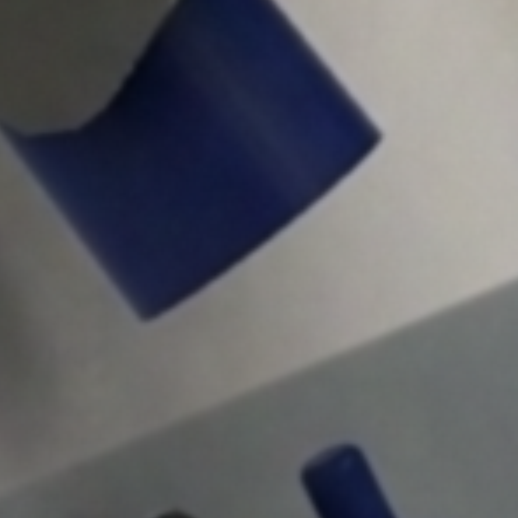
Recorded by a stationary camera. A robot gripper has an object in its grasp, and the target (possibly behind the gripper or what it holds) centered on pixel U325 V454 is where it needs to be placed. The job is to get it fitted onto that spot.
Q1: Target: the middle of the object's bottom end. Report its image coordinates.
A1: [261, 228]

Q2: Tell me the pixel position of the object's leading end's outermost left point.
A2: [139, 322]

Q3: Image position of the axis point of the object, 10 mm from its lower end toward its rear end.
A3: [160, 99]

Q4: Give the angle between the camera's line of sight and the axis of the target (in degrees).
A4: 75.3 degrees

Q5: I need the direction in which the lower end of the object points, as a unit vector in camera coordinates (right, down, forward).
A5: [0.59, 0.77, 0.21]

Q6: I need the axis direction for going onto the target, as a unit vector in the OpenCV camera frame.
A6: [0.42, 0.84, 0.33]

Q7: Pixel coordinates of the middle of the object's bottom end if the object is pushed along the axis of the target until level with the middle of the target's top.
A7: [374, 443]

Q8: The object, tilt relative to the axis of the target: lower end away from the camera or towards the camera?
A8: Towards

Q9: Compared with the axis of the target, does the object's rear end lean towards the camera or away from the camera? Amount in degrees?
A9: Away, 7.4 degrees

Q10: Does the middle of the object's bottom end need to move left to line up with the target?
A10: Yes

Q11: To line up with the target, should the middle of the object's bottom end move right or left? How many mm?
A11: Left, 3.1 mm

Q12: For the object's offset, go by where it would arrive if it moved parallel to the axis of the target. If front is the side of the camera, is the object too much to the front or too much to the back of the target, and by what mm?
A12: Too much to the front, 3.1 mm.
